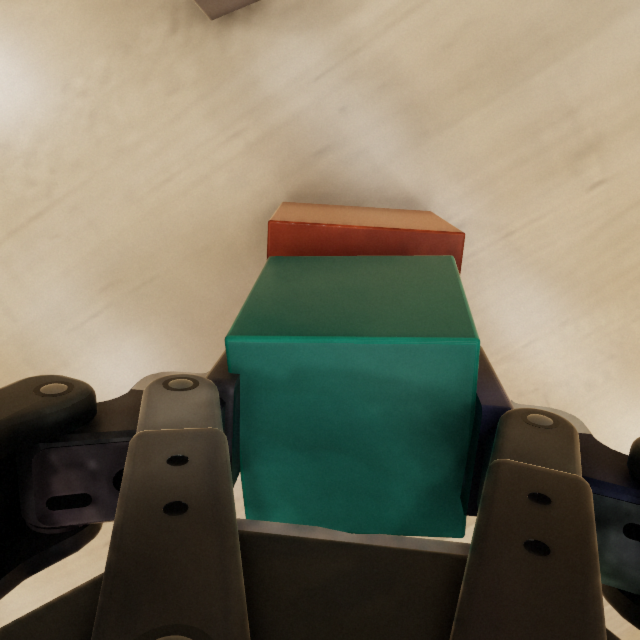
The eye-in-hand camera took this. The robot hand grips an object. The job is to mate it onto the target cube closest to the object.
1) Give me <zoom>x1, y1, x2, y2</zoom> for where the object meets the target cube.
<zoom>220, 210, 580, 570</zoom>
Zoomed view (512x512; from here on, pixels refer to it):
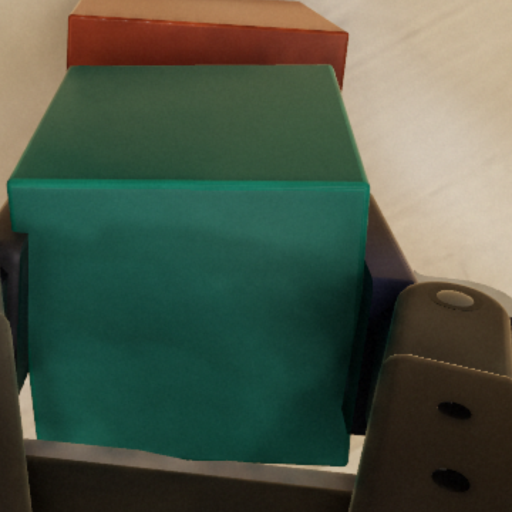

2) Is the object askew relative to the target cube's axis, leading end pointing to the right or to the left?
right

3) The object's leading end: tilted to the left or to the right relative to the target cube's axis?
right

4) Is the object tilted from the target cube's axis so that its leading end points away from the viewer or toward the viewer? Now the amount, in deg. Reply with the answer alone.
7° toward

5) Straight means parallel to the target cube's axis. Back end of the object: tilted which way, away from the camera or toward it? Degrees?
Away from the camera, 7°

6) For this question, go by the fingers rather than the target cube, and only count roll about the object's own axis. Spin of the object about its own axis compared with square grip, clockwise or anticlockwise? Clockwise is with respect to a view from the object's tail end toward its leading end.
anticlockwise

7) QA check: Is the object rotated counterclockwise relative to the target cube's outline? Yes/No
Yes

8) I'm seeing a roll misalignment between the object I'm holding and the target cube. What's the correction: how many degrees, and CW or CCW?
5° CW

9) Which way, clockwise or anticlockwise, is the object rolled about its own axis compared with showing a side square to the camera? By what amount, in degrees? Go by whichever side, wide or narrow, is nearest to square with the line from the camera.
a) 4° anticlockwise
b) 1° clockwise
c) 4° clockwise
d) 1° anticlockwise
a

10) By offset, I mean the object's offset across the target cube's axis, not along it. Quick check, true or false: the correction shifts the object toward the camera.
True

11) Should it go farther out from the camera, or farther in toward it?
Farther in toward the camera, 3 mm.

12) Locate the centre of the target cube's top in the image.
[198, 160]

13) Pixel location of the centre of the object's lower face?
[200, 182]

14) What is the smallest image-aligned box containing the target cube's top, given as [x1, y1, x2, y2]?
[57, 13, 352, 293]

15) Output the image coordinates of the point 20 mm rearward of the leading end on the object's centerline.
[196, 239]

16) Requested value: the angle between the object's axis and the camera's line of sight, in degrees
27

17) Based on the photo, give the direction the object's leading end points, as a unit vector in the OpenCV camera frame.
[0.09, -0.42, 0.90]

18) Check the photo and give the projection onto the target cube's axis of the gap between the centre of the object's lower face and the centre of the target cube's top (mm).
5

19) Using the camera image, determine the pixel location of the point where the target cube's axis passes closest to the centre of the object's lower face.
[199, 168]

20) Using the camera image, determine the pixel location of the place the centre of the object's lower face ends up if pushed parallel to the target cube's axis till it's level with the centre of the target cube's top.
[198, 174]

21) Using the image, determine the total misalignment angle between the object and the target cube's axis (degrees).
10
